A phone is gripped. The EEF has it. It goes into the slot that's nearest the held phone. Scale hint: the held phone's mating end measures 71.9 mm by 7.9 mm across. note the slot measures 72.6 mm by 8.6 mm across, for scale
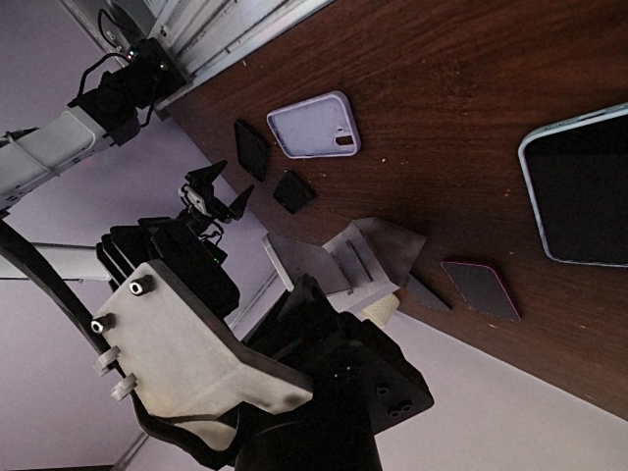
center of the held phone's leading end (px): [336, 268]
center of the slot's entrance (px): [340, 272]
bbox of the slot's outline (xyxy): [328, 250, 353, 296]
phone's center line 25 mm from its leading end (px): [330, 268]
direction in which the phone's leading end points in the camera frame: [0.42, 0.16, 0.89]
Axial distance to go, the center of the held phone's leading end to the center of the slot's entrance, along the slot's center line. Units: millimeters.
Hard to tell from this far: probably 0 to 29 mm. A closer look would help.
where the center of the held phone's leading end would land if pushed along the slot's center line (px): [339, 269]
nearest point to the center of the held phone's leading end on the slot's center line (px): [337, 270]
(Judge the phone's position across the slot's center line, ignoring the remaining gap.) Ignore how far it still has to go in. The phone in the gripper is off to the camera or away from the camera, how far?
Away from the camera, 3.3 mm.
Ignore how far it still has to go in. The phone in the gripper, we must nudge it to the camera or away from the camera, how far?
To the camera, 3.3 mm.
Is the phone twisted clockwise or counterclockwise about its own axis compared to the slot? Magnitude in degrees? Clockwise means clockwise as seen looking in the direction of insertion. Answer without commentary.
4 degrees counterclockwise
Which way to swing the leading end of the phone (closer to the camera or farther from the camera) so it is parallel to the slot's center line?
closer
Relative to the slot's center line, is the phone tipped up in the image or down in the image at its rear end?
down
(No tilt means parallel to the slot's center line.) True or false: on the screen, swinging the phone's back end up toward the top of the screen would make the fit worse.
False
